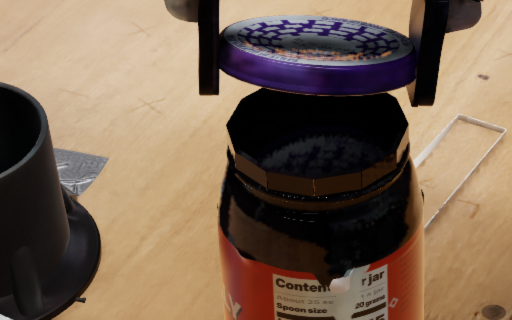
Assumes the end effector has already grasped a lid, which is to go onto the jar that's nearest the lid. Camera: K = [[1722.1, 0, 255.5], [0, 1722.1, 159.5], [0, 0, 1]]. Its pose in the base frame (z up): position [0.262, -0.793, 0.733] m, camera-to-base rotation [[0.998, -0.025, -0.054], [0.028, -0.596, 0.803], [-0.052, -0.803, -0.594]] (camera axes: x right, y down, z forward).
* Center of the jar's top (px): [317, 124]
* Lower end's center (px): [316, 66]
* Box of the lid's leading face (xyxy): [215, 39, 417, 96]
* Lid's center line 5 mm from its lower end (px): [317, 51]
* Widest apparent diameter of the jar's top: 179 px
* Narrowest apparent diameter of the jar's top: 104 px
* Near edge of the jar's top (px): [319, 179]
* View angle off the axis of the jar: 55°
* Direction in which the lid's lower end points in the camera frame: [-0.06, 0.94, 0.33]
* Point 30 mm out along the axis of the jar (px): [314, 48]
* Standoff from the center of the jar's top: 18.6 mm
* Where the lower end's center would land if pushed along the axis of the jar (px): [318, 112]
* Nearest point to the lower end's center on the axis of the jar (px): [315, 77]
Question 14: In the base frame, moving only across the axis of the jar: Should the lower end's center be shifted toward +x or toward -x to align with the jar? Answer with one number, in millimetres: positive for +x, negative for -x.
-0.2
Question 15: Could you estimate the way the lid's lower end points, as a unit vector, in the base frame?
[-0.10, -0.30, -0.95]
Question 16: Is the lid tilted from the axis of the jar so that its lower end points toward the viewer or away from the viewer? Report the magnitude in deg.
Toward, 18°
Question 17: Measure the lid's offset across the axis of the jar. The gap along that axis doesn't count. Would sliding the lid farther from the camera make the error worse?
Yes
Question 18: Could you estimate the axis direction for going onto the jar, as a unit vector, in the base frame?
[0.00, 0.00, -1.00]
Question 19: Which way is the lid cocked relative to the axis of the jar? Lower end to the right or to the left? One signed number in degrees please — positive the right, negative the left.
-6
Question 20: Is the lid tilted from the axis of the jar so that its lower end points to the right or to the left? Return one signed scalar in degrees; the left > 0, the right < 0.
6
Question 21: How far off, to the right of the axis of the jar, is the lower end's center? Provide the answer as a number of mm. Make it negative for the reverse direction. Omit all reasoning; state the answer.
0.4
